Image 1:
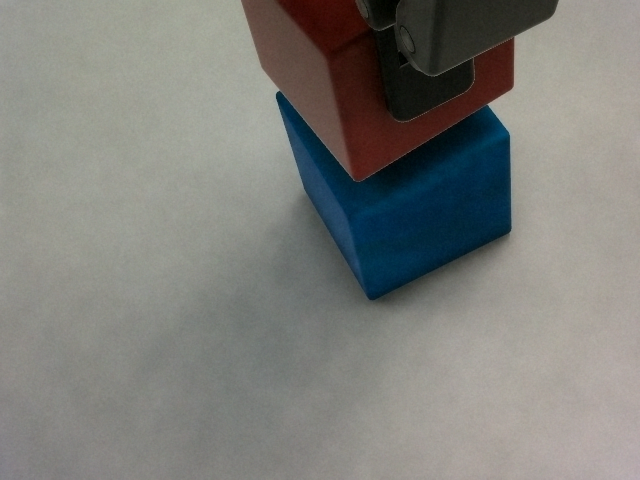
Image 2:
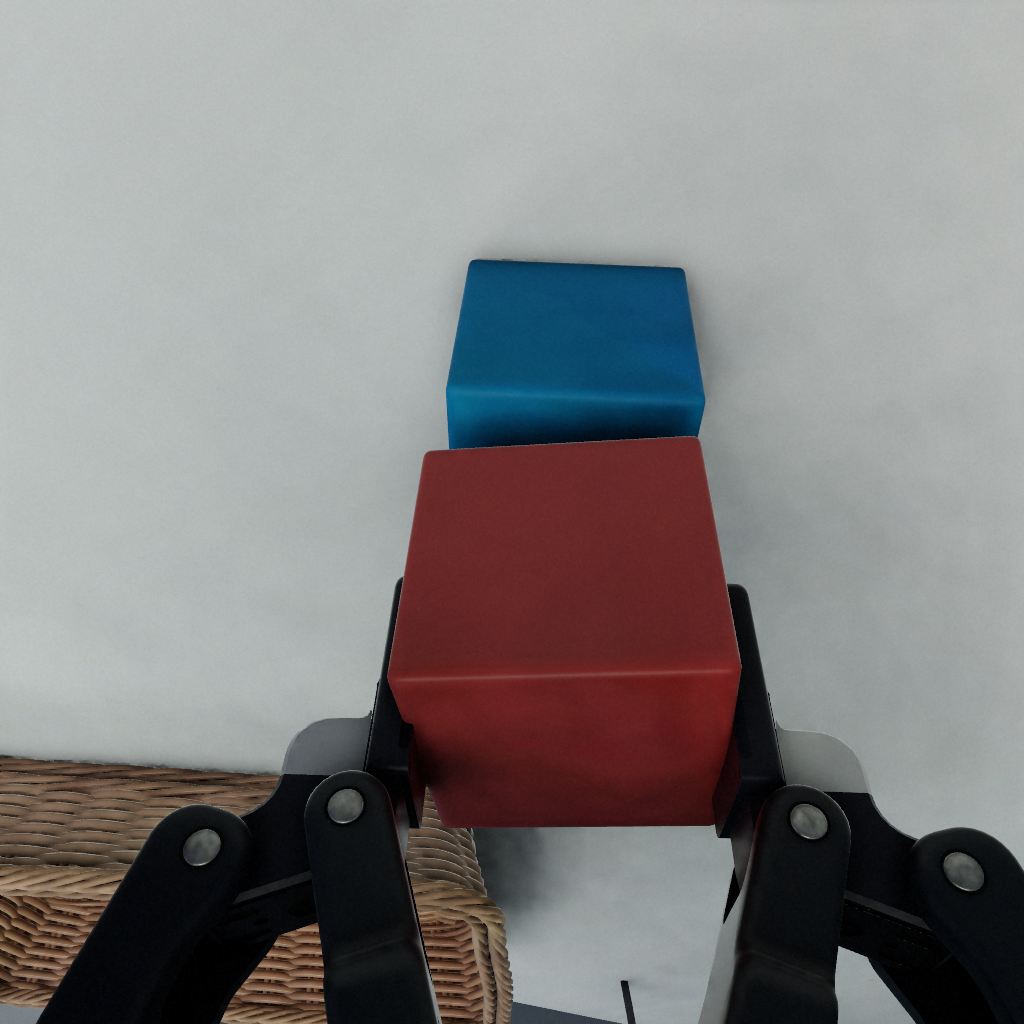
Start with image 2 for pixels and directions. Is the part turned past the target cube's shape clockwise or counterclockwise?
counterclockwise
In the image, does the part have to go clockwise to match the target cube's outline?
Yes.
